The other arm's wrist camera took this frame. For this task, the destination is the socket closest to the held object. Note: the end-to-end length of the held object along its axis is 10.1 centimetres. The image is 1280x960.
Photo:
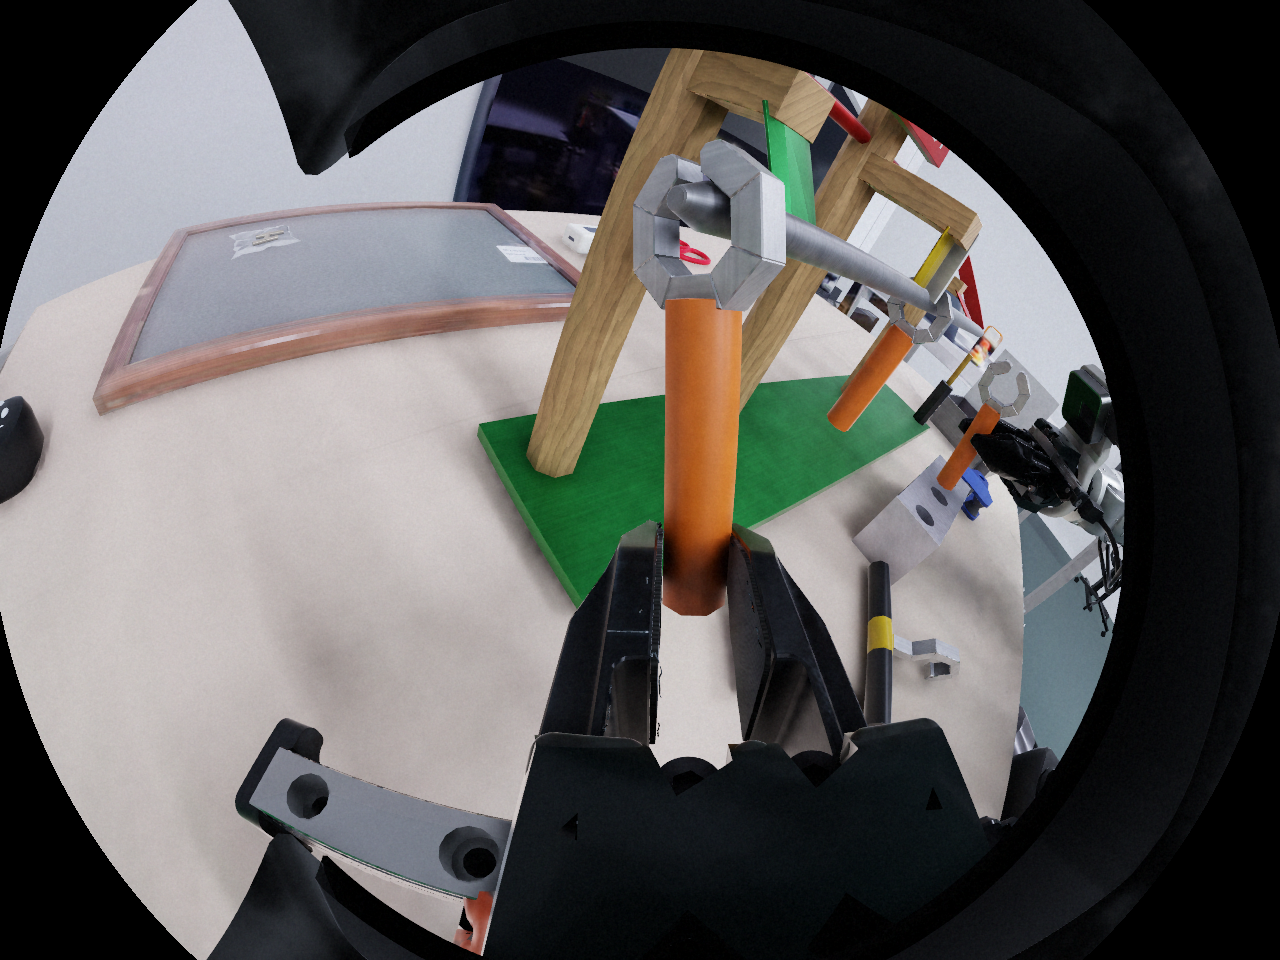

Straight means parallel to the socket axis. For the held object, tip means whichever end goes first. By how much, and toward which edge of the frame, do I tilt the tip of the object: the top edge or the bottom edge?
9° toward the top edge
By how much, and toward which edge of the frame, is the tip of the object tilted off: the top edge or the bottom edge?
9° toward the bottom edge
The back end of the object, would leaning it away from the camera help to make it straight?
Yes
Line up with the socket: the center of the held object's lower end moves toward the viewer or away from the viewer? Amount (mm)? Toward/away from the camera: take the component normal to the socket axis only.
Hard to tell from this view: somewhere between 9 mm toward and 1 mm away. A closer look or another angle would help.
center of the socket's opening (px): [939, 496]
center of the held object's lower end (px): [944, 483]
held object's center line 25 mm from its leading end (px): [962, 457]
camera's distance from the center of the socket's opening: 35.2 cm
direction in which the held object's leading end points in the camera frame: [-0.14, 0.72, 0.68]
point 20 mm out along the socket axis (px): [957, 478]
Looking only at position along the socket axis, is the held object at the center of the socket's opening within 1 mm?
no
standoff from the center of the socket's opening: 10 mm
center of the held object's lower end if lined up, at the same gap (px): [948, 487]
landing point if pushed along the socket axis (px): [936, 491]
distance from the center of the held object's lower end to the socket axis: 4 mm
